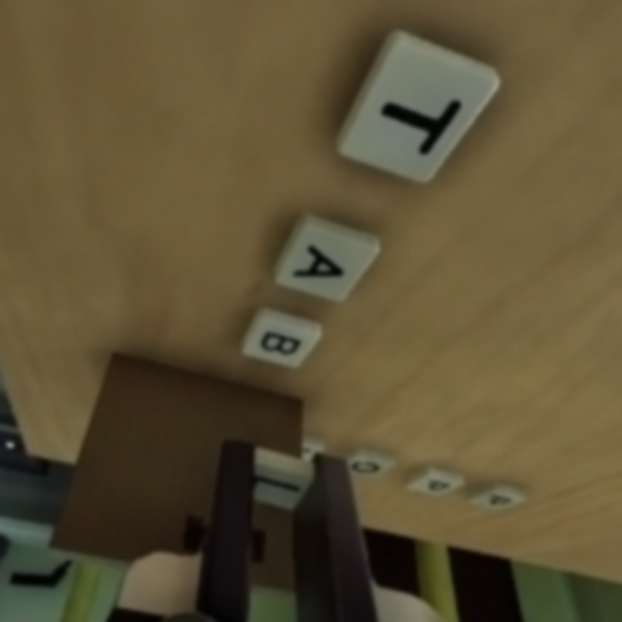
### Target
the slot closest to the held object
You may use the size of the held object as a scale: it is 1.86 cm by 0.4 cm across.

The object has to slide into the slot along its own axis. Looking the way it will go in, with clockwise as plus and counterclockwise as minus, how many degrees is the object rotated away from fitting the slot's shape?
+7°

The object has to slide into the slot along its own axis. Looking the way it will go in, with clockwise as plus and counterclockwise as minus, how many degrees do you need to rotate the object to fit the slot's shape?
-7°

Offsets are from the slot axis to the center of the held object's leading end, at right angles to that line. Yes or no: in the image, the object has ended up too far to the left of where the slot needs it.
No

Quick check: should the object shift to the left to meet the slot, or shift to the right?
It should shift to the left.

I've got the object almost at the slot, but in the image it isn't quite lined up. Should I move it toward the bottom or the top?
bottom

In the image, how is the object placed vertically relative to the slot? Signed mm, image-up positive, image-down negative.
+5.6 mm

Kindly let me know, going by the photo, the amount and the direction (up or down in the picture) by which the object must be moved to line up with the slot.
Down, 5.6 mm

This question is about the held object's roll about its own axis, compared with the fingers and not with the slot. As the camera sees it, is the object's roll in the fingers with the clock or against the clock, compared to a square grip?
with the clock

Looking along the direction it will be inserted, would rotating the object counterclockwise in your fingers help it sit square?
Yes

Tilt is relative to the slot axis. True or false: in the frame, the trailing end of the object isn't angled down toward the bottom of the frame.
True

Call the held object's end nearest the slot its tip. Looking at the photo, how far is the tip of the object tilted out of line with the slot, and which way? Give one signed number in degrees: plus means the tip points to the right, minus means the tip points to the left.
7°
